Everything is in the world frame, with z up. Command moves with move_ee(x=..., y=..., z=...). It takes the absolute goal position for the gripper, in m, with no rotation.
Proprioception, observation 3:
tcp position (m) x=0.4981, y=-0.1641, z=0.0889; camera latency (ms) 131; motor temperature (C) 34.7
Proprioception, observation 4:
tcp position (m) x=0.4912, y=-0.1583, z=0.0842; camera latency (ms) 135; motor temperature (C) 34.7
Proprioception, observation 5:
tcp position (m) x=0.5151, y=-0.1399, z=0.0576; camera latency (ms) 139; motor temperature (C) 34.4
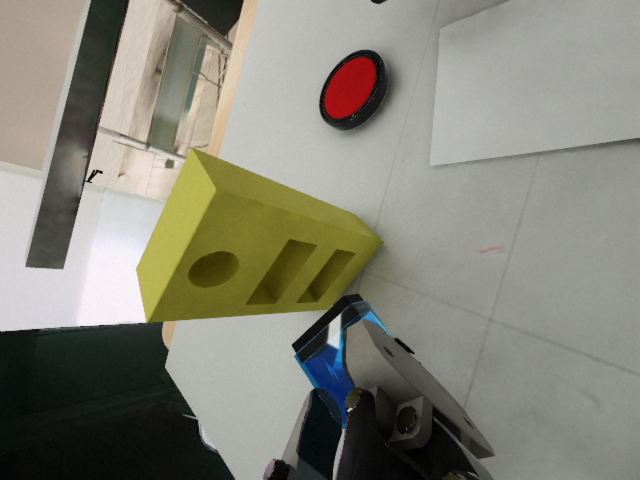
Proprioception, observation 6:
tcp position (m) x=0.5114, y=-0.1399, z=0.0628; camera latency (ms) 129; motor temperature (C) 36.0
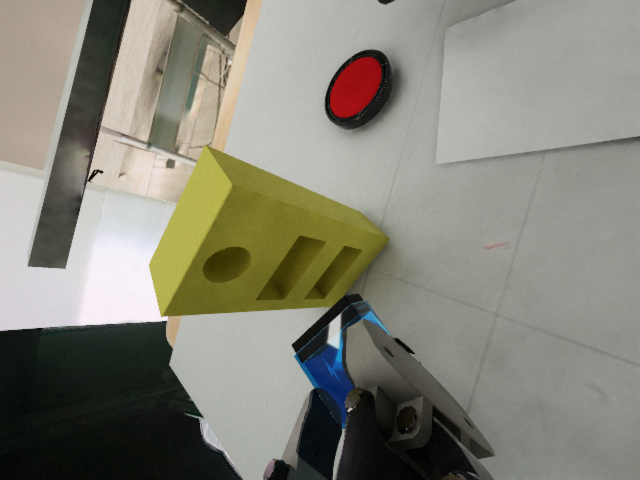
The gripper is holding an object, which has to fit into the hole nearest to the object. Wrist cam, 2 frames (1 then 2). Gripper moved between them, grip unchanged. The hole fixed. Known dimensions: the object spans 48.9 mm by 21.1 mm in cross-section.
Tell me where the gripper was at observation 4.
x=0.4912, y=-0.1583, z=0.0842
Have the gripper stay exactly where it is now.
move_ee(x=0.5114, y=-0.1399, z=0.0628)
